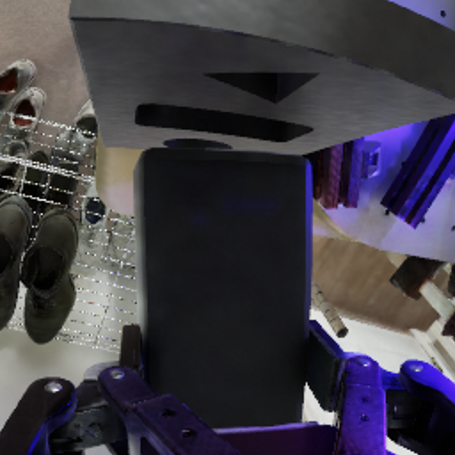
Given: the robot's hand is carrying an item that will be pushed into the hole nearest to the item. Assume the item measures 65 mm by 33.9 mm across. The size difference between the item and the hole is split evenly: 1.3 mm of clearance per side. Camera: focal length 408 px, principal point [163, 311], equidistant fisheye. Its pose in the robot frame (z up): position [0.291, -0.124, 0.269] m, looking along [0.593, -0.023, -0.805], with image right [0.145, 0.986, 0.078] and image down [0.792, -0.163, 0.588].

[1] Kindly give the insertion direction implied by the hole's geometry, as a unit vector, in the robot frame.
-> [-0.89, 0.23, -0.39]
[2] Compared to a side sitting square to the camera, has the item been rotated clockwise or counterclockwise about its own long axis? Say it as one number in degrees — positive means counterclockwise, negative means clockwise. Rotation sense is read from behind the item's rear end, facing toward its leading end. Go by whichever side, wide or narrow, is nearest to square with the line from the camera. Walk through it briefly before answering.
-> Across its leading end, its midline runs from [138, 153] to [292, 159]
Square to the camera, that would run from [140, 157] to [299, 155]
So it's rolled about 17° clockwise
=> -17
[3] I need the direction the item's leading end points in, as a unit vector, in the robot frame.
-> [-0.90, 0.14, -0.42]
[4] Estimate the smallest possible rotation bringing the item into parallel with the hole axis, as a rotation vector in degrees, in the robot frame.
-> [2, 1, -5]
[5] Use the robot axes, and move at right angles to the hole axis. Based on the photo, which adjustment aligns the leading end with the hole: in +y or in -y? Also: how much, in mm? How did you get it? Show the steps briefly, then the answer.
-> Move right ≈ -0.3 mm, along [0.16, 0.96, 0.22]
Move away from the camera ≈ 3.3 mm, along [0.43, 0.13, -0.89]
y: -0.3 × 0.96 + 3.3 × 0.13 = 0.1 mm
=> +y, 0.1 mm
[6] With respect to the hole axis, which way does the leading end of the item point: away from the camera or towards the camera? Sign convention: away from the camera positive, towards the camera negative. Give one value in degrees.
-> 0
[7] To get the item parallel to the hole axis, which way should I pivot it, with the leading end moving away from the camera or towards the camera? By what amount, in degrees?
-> 0°
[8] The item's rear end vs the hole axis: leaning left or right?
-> right
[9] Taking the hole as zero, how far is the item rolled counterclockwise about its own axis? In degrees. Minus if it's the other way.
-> -3
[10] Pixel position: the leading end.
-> [219, 154]
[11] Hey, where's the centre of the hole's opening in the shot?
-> [221, 123]
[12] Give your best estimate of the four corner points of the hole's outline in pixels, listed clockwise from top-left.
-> [136, 102], [319, 128], [283, 143], [133, 125]
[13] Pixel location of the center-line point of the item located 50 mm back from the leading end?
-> [222, 283]
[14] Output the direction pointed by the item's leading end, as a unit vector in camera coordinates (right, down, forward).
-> [-0.02, -0.98, -0.20]
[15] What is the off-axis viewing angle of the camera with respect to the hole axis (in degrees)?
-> 76°
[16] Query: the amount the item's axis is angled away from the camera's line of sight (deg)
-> 80°
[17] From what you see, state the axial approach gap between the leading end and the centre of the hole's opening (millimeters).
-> 13.4 mm
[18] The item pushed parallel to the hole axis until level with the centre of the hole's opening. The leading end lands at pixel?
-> [222, 121]
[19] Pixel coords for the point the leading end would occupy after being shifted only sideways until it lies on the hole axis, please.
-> [219, 156]
